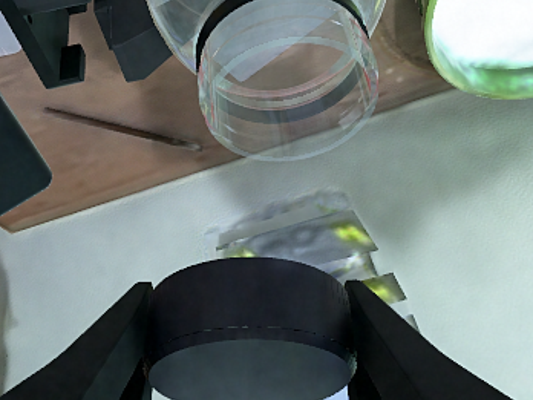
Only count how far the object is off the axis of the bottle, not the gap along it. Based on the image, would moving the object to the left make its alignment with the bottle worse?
Yes
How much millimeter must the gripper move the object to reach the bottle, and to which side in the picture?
14.0 mm to the right
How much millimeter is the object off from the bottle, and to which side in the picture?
14.0 mm to the left
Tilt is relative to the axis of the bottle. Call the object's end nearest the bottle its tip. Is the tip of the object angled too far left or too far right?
Too far right
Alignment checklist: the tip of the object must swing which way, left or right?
left
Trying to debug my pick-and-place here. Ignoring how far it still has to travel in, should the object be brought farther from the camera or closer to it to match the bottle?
Closer
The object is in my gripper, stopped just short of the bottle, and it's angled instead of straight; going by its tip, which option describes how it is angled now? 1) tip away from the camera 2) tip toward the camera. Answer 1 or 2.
1
